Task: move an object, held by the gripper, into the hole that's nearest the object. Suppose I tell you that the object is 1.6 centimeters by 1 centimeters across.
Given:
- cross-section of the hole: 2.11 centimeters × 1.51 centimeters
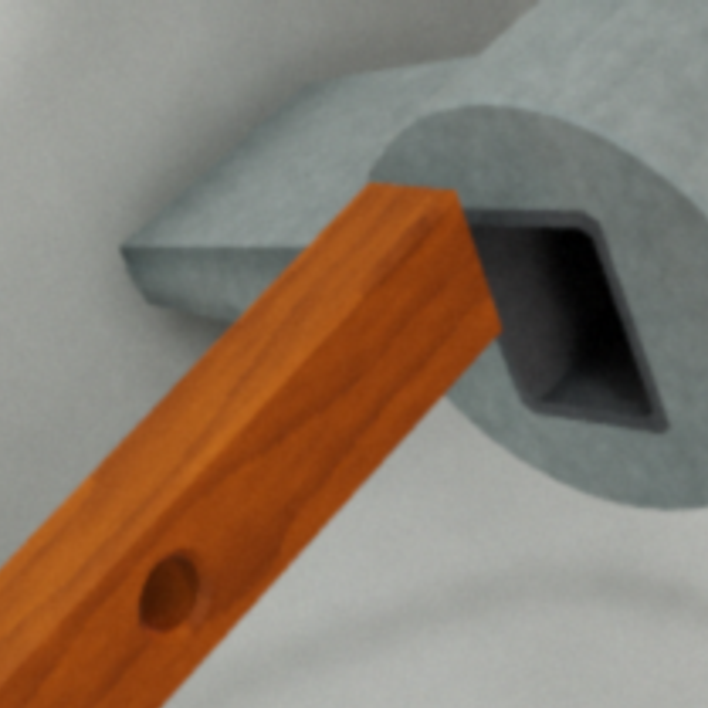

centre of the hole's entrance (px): (557, 320)
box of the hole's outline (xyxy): [459, 223, 656, 418]
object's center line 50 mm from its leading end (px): (73, 648)
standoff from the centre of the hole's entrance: 8.4 mm
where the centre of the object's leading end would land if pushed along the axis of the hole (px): (500, 197)
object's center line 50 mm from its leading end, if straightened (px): (40, 619)

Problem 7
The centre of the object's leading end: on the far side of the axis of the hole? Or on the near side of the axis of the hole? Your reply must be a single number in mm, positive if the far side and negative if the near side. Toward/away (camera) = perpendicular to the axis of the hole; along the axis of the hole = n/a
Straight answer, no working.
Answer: -6.8

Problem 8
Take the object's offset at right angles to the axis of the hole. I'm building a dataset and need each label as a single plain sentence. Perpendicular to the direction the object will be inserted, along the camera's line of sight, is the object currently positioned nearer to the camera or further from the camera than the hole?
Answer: It is positioned nearer to the camera.

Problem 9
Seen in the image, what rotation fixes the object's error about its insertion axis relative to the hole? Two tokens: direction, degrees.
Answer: anticlockwise 7

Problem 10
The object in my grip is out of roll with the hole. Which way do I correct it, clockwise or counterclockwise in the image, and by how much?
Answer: Counterclockwise, by 7°.

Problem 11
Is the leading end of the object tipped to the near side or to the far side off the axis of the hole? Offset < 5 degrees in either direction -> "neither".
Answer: neither

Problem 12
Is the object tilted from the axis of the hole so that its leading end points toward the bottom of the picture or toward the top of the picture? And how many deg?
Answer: up, 4 degrees

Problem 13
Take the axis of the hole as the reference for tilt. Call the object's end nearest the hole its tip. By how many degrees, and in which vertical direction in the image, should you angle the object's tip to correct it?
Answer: 4° down
